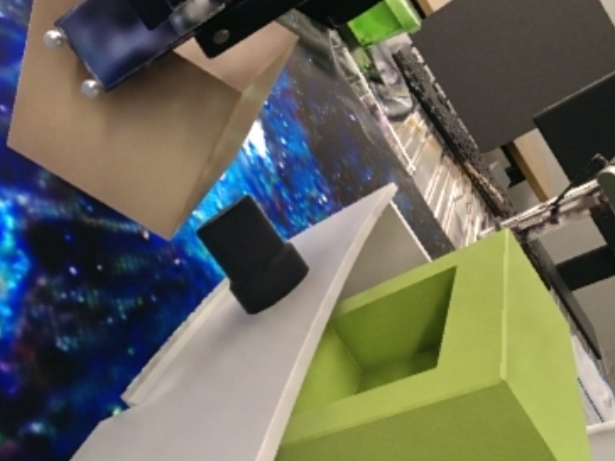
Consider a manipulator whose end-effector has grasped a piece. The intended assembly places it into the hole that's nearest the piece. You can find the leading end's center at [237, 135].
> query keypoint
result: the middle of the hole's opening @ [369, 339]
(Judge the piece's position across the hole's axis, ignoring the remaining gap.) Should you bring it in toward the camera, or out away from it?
In toward the camera
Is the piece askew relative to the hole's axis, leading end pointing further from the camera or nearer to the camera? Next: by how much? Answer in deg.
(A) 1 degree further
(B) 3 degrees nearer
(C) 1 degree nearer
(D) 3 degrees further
B
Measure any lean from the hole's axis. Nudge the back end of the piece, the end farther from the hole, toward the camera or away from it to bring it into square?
Toward the camera
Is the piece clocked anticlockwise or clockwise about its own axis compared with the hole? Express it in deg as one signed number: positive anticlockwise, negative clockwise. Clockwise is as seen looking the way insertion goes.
-3
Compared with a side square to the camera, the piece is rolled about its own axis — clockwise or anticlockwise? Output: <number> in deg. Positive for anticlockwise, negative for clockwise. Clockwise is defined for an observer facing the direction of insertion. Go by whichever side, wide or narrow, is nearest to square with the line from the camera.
-32
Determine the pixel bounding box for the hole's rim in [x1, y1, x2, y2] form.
[268, 264, 457, 423]
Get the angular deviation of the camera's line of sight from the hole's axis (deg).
68 degrees
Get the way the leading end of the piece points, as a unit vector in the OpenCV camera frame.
[0.85, 0.52, 0.06]
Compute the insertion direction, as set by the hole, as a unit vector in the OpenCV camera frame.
[0.55, 0.83, 0.11]
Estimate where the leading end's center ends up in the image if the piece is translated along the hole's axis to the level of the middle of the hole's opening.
[371, 333]
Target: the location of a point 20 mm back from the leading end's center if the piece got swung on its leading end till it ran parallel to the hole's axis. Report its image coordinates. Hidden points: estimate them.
[202, 84]
